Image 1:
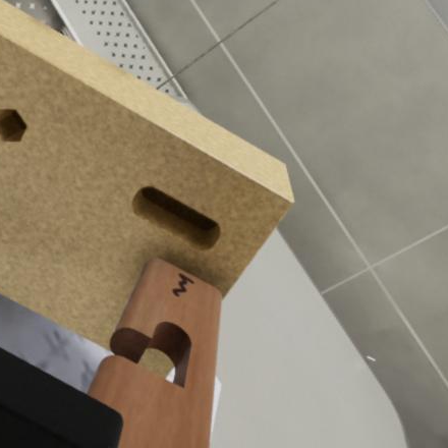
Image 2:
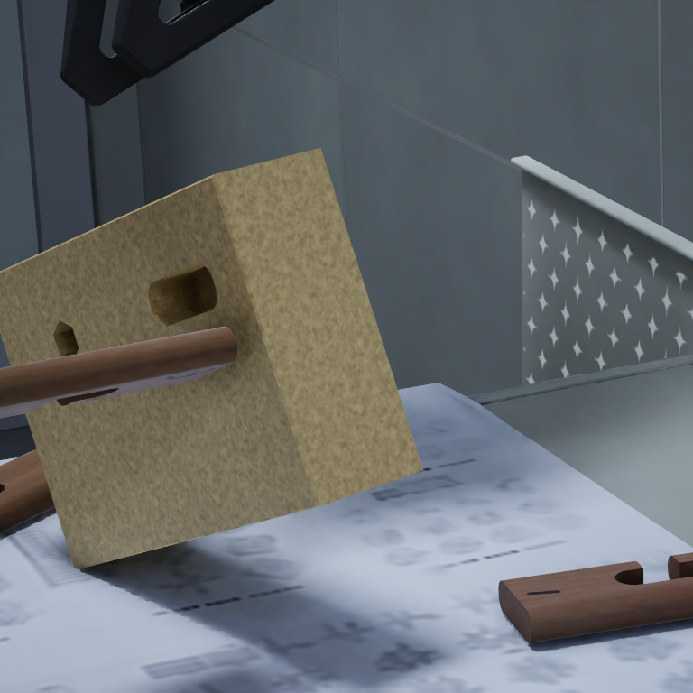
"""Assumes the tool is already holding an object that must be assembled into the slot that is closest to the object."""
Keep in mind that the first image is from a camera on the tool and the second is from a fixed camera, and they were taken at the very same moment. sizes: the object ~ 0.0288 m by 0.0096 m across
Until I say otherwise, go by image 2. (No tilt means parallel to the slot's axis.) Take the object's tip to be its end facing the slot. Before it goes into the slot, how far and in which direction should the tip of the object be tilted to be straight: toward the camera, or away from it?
3° away from the camera
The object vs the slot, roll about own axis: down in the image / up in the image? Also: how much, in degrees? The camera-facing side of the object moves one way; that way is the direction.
Up, 3°
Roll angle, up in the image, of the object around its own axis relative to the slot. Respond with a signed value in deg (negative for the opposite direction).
3
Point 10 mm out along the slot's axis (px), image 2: [151, 304]
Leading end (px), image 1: [182, 284]
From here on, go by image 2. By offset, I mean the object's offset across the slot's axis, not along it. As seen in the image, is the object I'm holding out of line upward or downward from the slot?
downward
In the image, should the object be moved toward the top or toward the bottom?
Top
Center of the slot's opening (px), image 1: [176, 219]
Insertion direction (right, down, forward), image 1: [0.10, -0.32, 0.94]
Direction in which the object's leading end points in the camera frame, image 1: [0.10, -0.23, 0.97]
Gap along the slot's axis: 6.3 mm
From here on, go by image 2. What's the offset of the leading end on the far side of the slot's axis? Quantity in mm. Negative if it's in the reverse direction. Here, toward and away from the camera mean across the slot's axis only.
-13.6
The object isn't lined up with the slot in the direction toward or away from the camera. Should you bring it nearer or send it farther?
Farther
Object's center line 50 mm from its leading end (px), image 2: [40, 385]
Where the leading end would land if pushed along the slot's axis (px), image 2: [227, 348]
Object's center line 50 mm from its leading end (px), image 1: [154, 393]
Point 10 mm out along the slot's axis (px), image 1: [171, 233]
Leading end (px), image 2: [208, 353]
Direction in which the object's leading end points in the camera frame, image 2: [0.81, -0.16, 0.56]
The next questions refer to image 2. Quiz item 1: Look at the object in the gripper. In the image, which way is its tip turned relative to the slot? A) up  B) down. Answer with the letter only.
B
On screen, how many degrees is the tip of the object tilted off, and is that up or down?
5°, down
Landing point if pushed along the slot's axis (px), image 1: [184, 274]
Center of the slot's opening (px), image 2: [182, 295]
